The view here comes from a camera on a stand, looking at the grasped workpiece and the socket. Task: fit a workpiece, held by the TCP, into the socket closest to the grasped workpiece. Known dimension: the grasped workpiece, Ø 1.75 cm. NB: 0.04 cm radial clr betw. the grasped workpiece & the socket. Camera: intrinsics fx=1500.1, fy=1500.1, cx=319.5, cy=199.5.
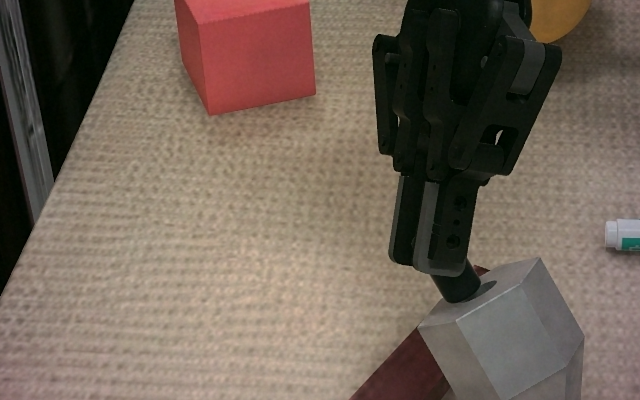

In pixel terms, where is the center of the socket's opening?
(477, 291)
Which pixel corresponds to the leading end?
(464, 292)
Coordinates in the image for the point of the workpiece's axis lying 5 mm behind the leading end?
(458, 283)
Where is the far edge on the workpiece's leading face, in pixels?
(460, 286)
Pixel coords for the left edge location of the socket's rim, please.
(459, 302)
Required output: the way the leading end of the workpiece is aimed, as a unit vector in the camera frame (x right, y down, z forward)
[0.51, 0.81, 0.27]
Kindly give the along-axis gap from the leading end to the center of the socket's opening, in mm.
2.4 mm
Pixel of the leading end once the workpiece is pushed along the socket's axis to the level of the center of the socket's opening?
(467, 297)
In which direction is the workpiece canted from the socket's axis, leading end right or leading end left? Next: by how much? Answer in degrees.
right, 1.5 degrees
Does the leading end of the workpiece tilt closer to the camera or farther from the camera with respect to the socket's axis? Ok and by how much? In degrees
farther, 10.0 degrees
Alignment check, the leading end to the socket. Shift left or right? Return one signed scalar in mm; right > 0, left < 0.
5.2
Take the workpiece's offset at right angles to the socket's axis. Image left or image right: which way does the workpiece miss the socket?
Image left
